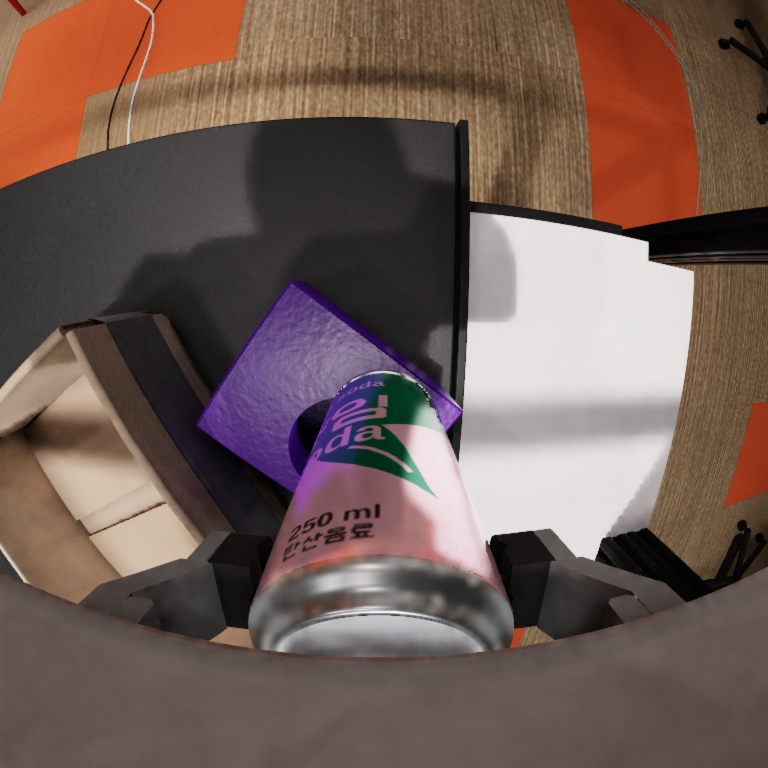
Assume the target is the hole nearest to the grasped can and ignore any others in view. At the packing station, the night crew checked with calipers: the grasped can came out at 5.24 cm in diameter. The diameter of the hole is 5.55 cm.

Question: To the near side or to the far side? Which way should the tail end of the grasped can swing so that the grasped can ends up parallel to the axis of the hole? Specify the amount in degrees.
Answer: Near side, 1 degree
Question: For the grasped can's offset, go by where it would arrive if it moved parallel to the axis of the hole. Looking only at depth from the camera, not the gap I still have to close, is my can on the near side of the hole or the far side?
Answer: It's on the near side.
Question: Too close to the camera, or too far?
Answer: Too close.
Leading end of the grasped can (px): (382, 421)
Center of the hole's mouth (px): (341, 448)
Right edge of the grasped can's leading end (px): (436, 420)
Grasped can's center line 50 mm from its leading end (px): (382, 470)
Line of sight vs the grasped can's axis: 21 degrees
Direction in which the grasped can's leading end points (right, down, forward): [0.00, -0.26, 0.97]
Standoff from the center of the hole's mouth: 11 mm
